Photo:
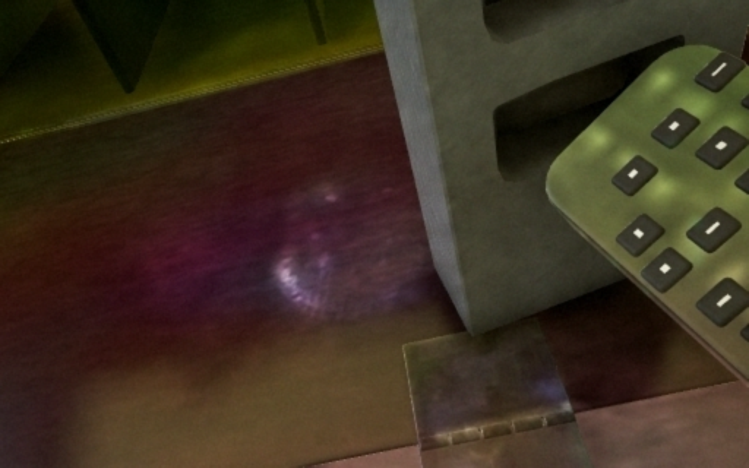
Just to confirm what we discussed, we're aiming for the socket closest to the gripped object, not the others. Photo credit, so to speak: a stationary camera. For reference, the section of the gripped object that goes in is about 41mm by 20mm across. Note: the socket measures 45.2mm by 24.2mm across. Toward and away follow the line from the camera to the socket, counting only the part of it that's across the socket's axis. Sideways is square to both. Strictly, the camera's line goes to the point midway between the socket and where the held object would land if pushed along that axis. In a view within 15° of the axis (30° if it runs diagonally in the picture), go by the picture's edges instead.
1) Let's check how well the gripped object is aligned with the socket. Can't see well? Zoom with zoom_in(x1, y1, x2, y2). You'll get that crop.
zoom_in(379, 0, 749, 370)
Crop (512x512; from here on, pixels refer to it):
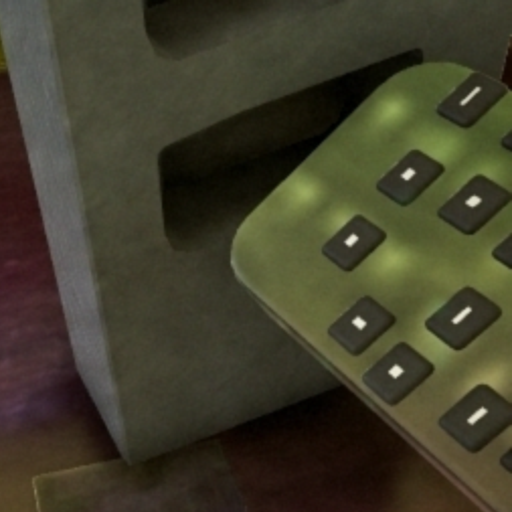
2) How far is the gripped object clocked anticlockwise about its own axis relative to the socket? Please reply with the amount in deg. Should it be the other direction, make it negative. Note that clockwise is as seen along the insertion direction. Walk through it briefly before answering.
Across its leading end, its midline runs from (241, 259) to (412, 92)
Matched to the socket, that would run from (233, 228) to (411, 130)
So it's rolled about 28° anticlockwise
Answer: 28
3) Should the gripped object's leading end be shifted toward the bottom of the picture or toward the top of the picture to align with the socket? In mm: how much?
1.3 mm down
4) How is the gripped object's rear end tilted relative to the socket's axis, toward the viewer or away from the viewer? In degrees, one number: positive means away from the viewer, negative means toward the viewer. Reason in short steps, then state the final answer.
Leading end at (324, 178)
20 mm back along its center line: (430, 253)
If it were straight, that would be at (410, 252)
The difference has a component of 17.6 px away from the viewer
At about 4.28 px/mm, that's 17.6 / 4.28 = 4.1 mm
Its rear end leans asin(4.1 / 20) = 12° that way, so its leading end points toward the viewer
Answer: 12
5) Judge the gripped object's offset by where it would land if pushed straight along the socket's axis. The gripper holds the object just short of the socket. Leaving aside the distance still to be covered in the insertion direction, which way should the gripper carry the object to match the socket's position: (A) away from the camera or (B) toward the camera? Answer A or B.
A
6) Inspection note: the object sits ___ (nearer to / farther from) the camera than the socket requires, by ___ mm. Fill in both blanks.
Nearer to, 1.9 mm
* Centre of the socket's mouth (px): (289, 158)
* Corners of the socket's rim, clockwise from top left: (155, 142), (426, 44), (405, 172), (167, 261)
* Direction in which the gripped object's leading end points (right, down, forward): [-0.47, -0.63, 0.62]
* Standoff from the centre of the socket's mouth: 10.0 mm
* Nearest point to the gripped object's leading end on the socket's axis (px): (324, 190)
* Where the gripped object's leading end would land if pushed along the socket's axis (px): (289, 147)
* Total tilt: 13°
